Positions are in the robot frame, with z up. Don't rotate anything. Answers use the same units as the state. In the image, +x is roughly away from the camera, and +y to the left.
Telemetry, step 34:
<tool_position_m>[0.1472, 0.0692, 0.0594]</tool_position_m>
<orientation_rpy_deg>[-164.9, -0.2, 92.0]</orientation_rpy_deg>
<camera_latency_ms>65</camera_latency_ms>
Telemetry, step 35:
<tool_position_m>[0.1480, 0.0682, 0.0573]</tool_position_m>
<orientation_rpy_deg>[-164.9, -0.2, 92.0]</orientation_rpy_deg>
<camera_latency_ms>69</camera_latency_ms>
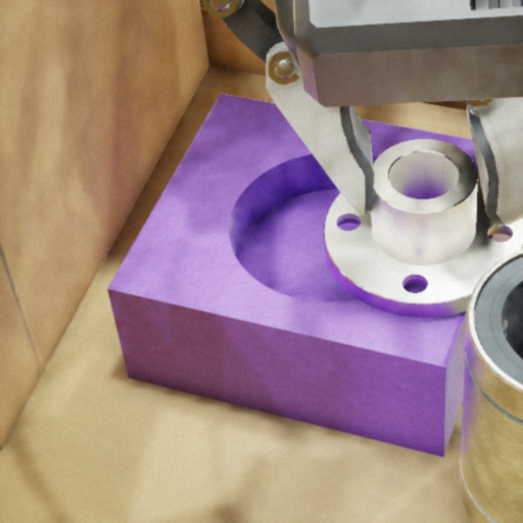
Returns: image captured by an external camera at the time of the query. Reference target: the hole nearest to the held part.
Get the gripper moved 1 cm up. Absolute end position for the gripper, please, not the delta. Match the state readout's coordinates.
[0.1480, 0.0682, 0.0673]
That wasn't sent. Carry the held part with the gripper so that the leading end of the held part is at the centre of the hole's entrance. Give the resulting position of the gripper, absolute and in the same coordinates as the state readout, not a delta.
[0.1579, 0.0935, 0.0561]
